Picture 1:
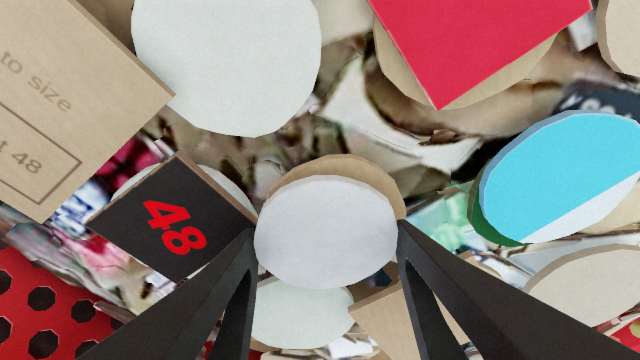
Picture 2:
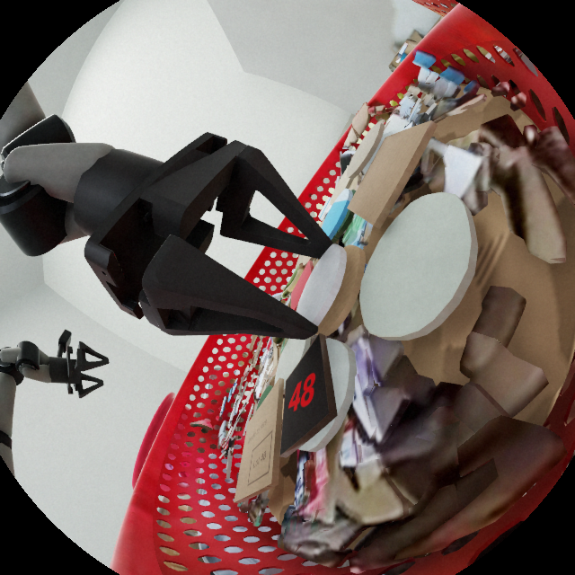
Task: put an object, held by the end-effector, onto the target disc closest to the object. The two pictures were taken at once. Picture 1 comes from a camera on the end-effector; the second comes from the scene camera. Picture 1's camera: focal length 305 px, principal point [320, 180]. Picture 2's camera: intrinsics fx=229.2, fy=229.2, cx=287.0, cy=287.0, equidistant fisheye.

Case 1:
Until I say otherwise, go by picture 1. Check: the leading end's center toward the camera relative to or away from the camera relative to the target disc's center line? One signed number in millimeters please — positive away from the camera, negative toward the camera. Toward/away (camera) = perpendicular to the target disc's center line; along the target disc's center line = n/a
+0.5
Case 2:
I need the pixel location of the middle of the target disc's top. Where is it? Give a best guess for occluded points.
[333, 223]
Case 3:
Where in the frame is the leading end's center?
[326, 236]
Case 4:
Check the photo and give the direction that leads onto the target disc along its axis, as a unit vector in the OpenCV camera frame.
[-0.04, -0.51, 0.86]
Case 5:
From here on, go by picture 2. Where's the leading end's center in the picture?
[321, 288]
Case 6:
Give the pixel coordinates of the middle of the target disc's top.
[331, 288]
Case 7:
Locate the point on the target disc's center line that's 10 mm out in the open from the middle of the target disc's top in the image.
[316, 281]
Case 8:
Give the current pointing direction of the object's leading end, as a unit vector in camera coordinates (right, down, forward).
[0.90, 0.41, 0.15]
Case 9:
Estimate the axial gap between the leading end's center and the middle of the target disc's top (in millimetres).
6.3
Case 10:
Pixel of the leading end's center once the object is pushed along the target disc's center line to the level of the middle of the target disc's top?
[331, 293]
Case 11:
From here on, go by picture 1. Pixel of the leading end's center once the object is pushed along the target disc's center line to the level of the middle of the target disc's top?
[325, 225]
